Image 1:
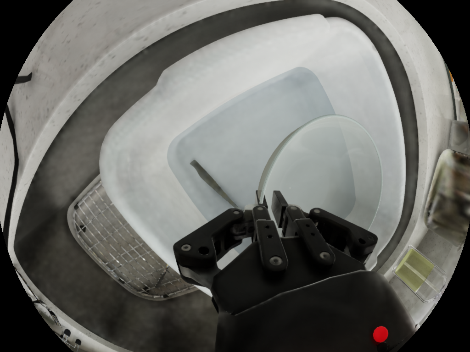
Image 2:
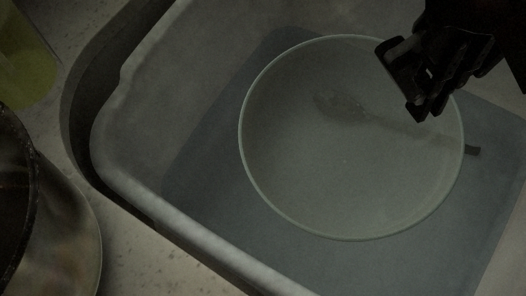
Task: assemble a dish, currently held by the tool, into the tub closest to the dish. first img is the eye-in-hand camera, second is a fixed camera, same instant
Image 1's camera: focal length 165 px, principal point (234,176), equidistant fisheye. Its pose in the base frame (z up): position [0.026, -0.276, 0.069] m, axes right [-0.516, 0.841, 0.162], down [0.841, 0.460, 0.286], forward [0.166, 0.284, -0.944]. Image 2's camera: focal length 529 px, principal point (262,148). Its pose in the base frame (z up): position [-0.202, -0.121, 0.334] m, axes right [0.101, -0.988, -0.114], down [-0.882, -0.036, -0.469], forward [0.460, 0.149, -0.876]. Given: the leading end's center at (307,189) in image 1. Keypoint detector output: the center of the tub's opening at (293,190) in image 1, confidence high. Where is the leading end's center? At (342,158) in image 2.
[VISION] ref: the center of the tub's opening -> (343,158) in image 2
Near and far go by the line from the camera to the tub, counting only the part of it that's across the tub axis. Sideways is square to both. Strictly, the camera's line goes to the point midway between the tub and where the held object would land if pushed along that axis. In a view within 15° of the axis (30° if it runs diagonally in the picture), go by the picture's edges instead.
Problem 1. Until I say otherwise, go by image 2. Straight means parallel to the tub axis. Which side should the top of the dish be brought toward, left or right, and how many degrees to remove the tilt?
Left, 4°
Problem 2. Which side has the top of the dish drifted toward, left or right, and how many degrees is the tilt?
Right, 4°
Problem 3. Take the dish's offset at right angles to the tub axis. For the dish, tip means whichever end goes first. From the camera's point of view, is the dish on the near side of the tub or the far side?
The near side.
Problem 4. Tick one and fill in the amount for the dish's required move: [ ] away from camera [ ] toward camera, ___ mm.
Away from camera, 13 mm
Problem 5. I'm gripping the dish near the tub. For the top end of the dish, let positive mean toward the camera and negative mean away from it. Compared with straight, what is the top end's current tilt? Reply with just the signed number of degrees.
6
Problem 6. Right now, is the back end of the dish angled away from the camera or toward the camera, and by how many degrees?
Toward the camera, 6 degrees
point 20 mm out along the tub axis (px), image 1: (300,195)
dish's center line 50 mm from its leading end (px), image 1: (330,199)
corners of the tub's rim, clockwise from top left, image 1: (150,154), (313,57), (362,207), (264,280)
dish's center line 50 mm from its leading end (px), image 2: (347,137)
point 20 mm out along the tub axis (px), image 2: (343,149)
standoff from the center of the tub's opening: 25 mm
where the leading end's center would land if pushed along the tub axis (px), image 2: (342,169)
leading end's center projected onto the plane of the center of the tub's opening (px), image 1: (298,183)
